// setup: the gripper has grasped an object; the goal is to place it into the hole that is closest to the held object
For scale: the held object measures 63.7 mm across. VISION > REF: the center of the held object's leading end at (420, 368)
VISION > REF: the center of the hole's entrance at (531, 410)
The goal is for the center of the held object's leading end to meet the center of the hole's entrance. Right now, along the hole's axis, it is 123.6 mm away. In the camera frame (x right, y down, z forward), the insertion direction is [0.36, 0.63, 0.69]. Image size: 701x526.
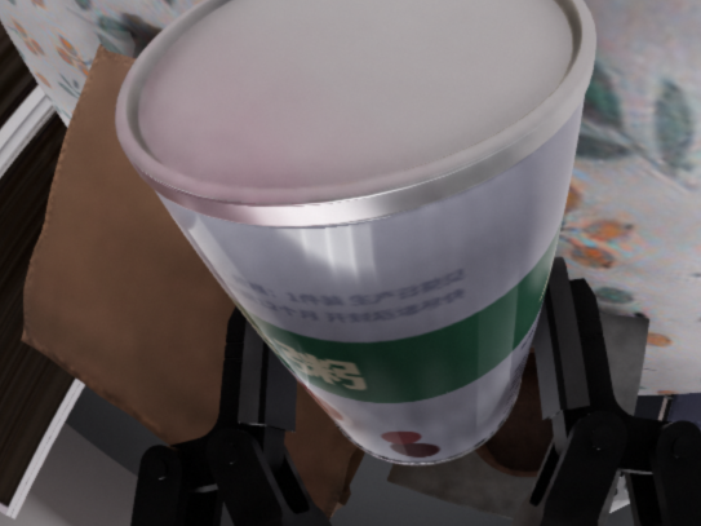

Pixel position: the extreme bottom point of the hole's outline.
(538, 470)
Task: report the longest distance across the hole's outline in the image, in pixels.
126
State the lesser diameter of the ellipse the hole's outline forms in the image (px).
116
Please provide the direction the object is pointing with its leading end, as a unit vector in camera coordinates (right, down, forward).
[0.15, 0.72, 0.68]
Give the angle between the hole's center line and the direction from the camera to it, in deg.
11.4
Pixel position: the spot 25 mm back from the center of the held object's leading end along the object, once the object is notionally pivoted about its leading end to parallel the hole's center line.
(393, 344)
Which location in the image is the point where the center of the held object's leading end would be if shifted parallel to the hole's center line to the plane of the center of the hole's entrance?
(486, 426)
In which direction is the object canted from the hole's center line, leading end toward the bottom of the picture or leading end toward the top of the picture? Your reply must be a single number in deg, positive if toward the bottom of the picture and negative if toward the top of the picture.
4.0
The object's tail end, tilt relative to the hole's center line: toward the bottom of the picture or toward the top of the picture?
Up
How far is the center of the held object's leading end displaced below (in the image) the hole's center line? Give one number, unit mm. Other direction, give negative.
5.0
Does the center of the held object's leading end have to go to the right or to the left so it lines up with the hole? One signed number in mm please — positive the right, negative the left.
25.7
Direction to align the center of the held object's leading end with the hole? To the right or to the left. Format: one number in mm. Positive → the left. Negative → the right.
-25.7
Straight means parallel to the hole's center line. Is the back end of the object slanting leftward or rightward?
It slants rightward.
